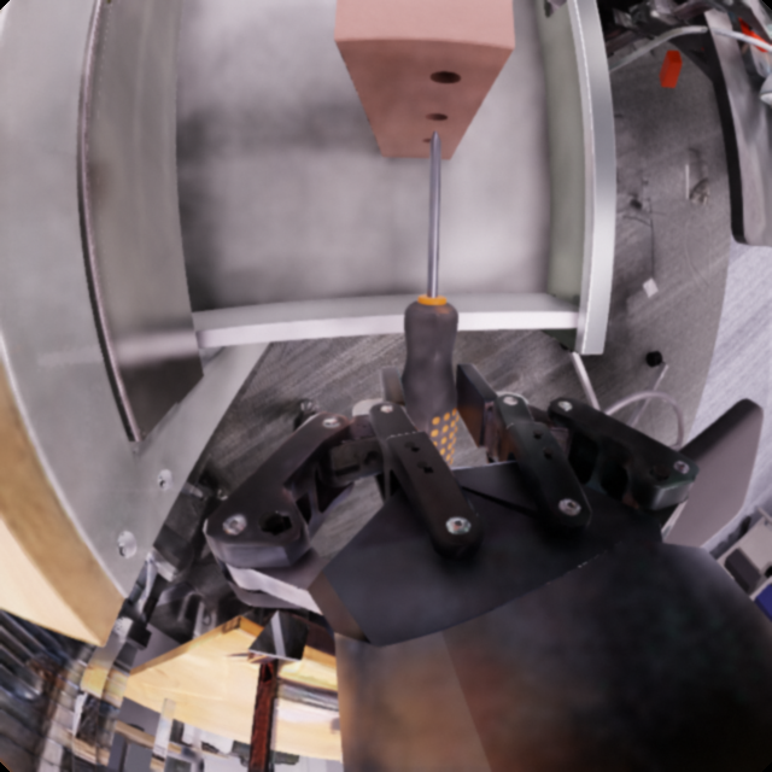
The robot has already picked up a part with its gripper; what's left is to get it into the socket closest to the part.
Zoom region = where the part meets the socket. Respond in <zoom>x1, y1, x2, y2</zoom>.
<zoom>350, 80, 480, 210</zoom>
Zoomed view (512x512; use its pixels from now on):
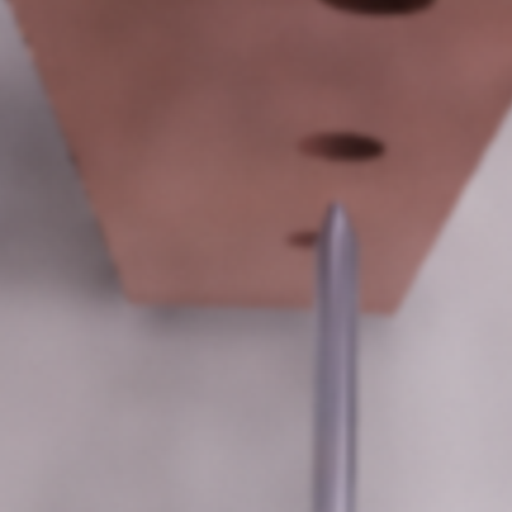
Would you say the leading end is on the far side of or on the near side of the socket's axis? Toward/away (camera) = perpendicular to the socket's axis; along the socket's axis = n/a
near side
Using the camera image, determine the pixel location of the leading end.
x=337, y=204
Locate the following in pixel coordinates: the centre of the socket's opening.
x=340, y=147
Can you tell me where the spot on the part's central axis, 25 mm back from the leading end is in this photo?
x=333, y=434
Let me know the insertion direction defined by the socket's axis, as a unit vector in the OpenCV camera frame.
[0.02, -0.92, -0.40]
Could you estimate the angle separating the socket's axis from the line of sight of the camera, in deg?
72 degrees
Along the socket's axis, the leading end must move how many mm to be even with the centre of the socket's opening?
7.6 mm
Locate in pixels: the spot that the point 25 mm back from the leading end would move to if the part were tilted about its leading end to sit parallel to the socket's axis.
x=330, y=433
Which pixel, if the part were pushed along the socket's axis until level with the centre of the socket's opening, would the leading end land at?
x=338, y=138
